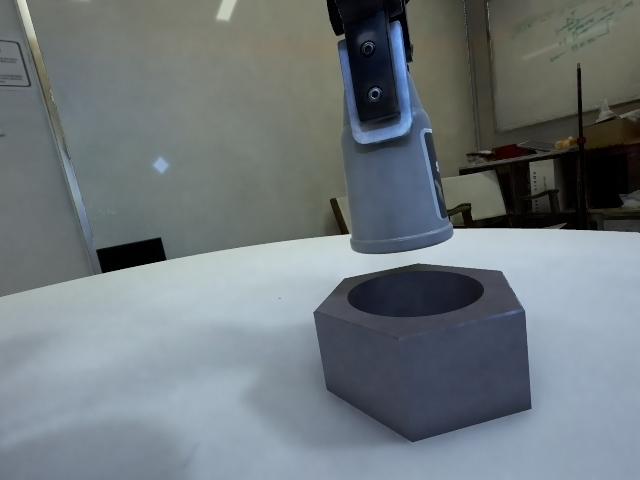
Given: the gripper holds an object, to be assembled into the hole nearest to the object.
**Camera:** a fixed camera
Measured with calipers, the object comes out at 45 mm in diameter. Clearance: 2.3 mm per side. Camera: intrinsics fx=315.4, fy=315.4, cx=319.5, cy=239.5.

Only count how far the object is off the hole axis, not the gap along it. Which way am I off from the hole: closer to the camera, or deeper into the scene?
Deeper into the scene.
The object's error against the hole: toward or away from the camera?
Away
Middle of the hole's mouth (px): (411, 289)
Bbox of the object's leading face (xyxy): [351, 231, 453, 255]
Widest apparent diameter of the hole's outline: 136 px
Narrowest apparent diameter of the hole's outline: 46 px
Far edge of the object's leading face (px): (399, 234)
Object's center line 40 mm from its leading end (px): (386, 153)
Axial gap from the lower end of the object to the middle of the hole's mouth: 14.1 mm
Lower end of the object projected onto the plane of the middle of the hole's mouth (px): (404, 272)
